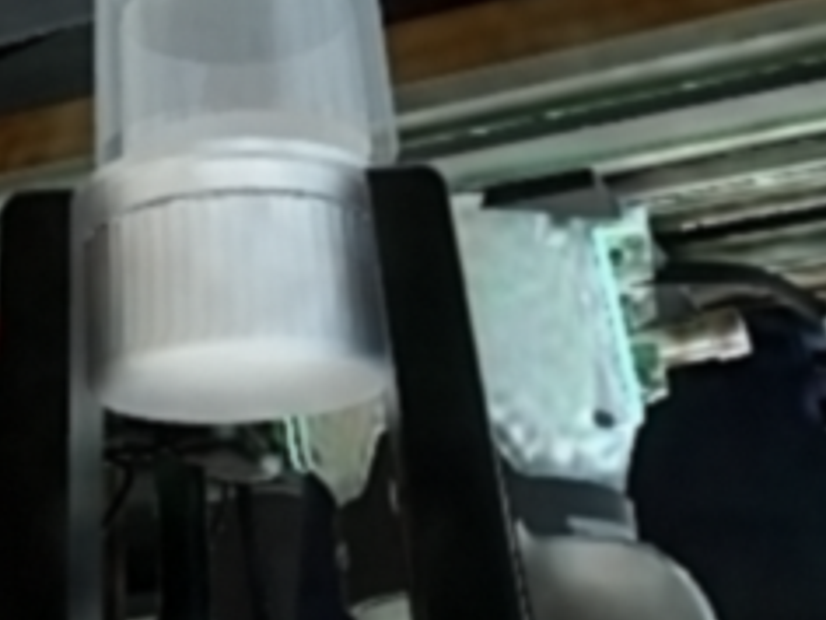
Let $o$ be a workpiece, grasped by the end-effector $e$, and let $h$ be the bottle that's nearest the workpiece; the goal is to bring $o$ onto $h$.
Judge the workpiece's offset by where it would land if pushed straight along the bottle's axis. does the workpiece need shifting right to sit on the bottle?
yes

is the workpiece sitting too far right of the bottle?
no
